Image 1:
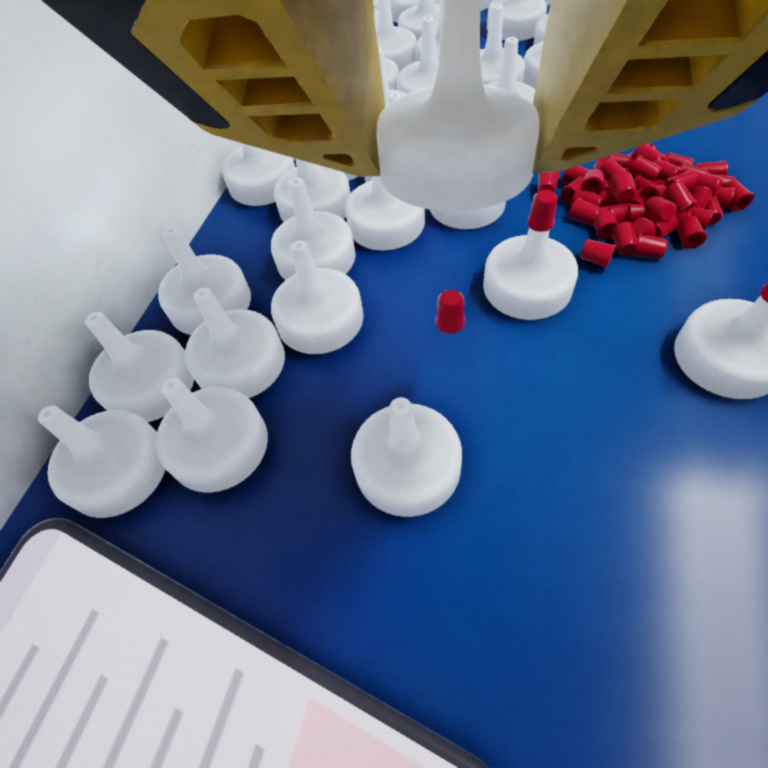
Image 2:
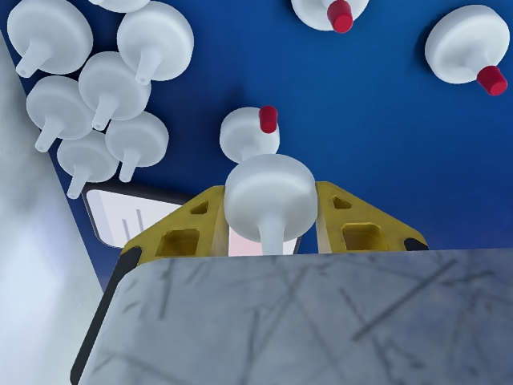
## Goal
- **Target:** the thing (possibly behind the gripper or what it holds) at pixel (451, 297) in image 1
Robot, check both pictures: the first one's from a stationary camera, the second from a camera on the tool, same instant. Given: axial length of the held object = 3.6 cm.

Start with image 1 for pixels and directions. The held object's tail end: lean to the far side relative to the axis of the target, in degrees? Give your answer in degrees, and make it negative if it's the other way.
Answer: 7.7
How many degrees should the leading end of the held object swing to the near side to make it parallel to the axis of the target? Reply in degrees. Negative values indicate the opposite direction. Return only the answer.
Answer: -7.7
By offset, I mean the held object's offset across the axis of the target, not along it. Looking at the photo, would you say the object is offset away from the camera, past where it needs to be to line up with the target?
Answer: Yes
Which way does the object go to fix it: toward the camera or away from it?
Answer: Toward the camera, 2 mm.
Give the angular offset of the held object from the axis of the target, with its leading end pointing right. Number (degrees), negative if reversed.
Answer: -0.5
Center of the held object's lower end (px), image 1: [454, 169]
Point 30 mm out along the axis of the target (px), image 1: [453, 205]
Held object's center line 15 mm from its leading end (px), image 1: [458, 93]
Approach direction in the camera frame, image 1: [0.09, 0.54, 0.84]
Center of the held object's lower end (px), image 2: [270, 191]
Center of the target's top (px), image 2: [268, 128]
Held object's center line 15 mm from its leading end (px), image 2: [271, 220]
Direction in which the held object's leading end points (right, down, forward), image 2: [0.00, -0.63, 0.77]
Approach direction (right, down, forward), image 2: [0.00, -0.73, 0.68]
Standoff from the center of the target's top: 38 mm
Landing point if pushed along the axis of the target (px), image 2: [268, 125]
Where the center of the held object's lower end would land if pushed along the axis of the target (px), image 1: [451, 293]
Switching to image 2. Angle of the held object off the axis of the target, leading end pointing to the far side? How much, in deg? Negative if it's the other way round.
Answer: 7.7
